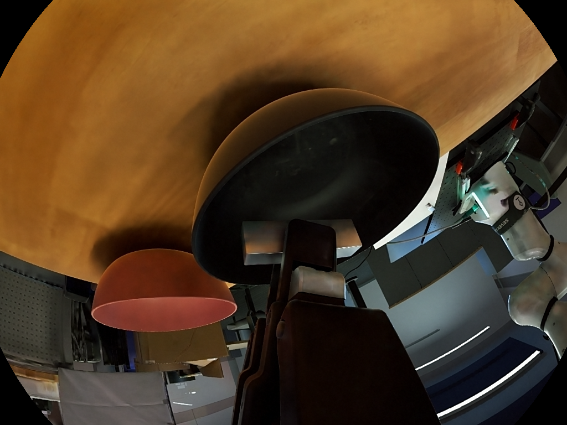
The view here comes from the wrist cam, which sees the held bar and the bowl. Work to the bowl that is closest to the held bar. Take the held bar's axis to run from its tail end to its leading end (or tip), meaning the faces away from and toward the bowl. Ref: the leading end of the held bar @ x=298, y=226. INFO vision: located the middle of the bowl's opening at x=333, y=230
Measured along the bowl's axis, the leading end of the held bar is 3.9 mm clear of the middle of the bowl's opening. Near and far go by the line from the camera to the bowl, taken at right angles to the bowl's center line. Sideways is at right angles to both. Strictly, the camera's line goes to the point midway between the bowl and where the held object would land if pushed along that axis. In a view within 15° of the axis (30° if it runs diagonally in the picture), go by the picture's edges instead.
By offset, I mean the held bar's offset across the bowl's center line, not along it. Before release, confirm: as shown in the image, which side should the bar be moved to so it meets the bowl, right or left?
Right
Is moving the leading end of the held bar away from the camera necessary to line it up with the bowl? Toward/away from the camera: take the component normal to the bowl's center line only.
yes
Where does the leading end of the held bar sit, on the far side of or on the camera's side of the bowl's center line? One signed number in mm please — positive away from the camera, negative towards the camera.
-32
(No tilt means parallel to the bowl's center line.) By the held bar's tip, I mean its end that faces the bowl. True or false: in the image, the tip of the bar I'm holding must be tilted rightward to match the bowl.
False
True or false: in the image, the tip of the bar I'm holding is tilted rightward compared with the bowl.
True
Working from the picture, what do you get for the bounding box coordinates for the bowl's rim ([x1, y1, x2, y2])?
[195, 110, 437, 284]
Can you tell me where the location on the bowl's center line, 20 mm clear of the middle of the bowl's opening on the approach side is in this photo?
x=346, y=257
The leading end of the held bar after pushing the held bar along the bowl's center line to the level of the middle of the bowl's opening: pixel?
x=296, y=220
